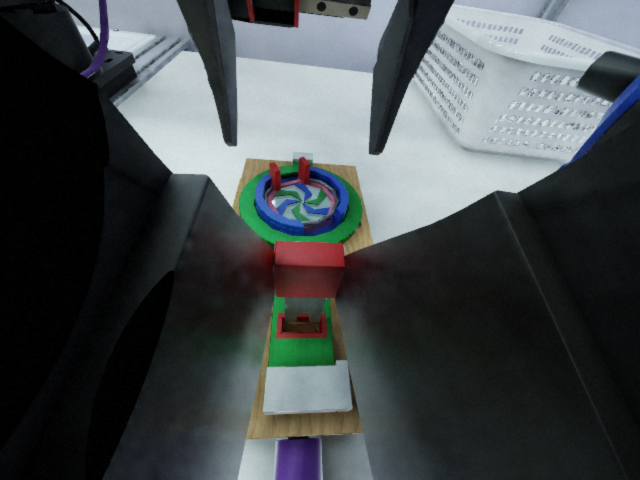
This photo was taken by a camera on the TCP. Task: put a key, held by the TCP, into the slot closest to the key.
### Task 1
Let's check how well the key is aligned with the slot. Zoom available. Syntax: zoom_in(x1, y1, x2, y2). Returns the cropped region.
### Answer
zoom_in(240, 230, 350, 340)
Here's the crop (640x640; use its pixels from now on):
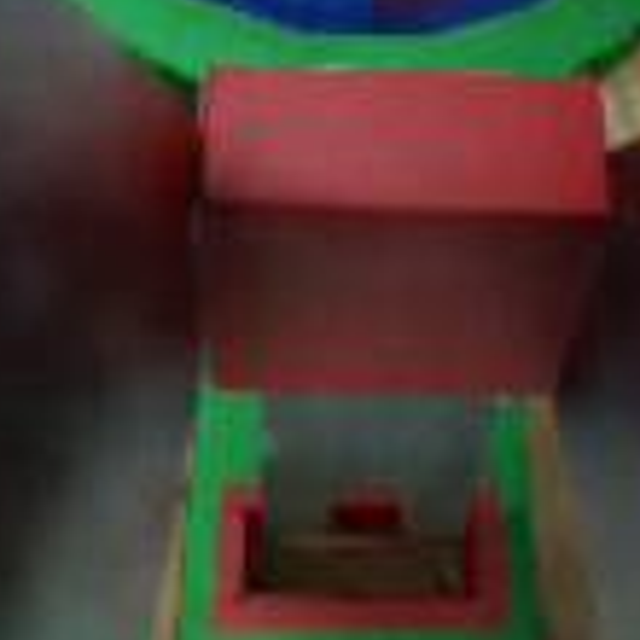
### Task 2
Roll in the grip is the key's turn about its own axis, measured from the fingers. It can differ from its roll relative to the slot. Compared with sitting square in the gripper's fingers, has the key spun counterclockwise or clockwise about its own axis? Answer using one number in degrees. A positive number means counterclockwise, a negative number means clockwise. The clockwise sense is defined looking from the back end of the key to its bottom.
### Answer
+1.4
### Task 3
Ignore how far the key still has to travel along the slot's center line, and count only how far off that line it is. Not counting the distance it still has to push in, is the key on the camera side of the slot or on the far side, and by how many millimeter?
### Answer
On the far side, 2.4 mm.
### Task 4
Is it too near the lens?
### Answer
No
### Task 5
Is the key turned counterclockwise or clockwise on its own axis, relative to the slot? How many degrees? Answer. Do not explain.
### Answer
clockwise, 0.6 degrees
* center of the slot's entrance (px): [360, 552]
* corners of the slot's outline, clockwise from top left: [251, 512], [467, 512], [471, 593], [247, 595]
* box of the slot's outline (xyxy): [247, 512, 471, 595]
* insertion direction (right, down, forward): [-0.11, 0.63, 0.77]
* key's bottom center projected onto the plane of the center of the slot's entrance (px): [363, 523]
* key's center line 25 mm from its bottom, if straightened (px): [383, 378]
